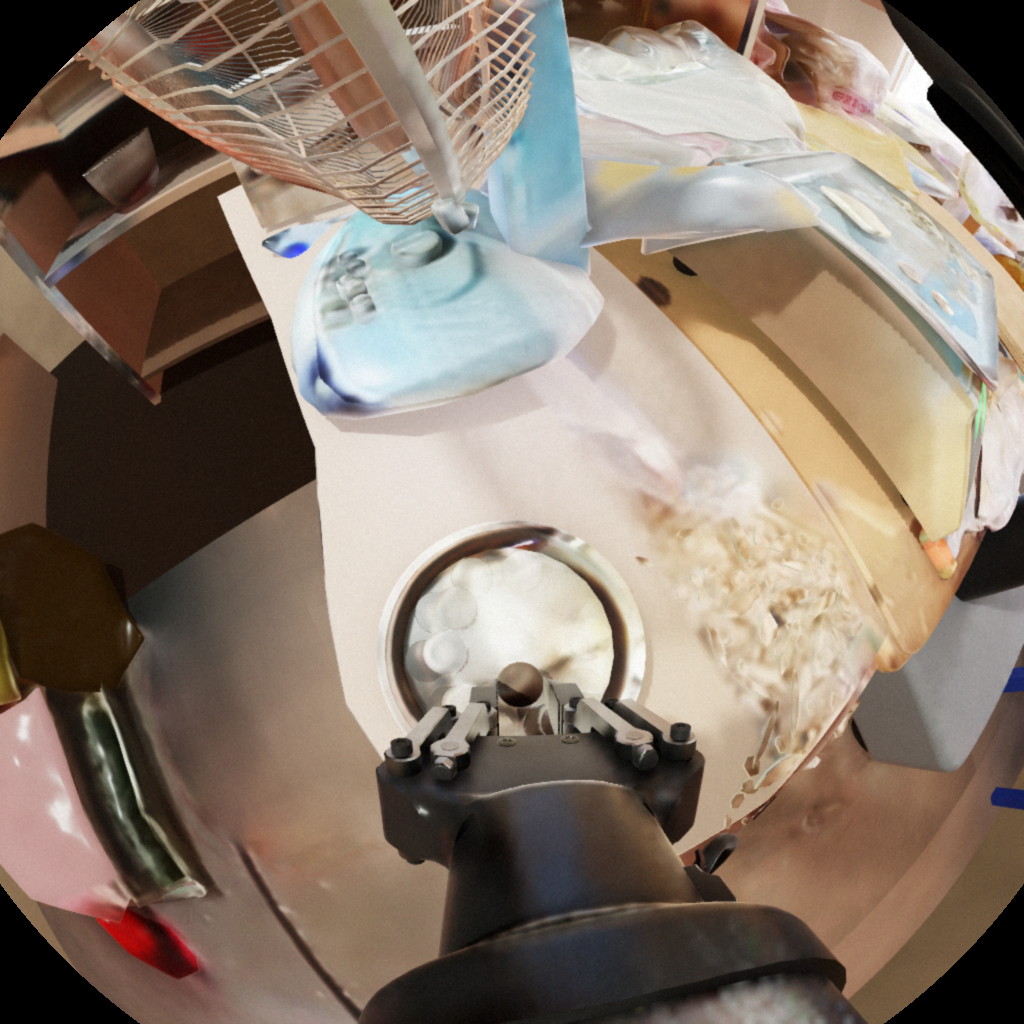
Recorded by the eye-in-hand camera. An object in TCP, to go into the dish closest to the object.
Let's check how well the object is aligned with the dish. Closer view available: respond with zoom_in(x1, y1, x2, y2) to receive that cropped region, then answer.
zoom_in(160, 370, 760, 970)
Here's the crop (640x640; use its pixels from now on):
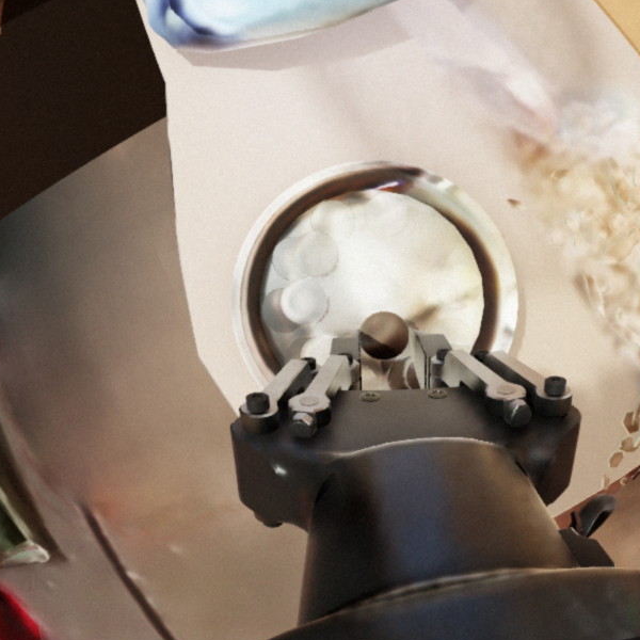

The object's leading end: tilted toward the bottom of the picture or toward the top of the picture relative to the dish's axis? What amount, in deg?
Hard to tell from this view: probably between 50.0° up and 13.0° down. I'd look again from closer, or from another side.

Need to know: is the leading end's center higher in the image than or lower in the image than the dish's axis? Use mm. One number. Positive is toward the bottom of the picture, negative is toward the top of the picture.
+17.4

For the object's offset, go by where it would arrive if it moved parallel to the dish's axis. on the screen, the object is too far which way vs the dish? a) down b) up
a

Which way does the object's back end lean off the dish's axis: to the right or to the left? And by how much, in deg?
Hard to tell from this view: somewhere between 19.0° left and 43.0° right. I'd look again from closer, or from another side.
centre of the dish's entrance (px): (373, 301)
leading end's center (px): (383, 335)
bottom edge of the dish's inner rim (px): (373, 433)
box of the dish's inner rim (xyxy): [240, 169, 508, 433]
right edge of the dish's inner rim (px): (508, 297)
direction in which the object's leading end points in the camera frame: [-0.04, 0.19, 0.98]

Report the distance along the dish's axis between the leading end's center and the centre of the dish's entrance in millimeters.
Unclear when looking along the axis: about 0 to 10 mm. A side view would settle it.
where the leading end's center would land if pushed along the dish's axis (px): (383, 335)
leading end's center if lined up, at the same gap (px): (373, 300)
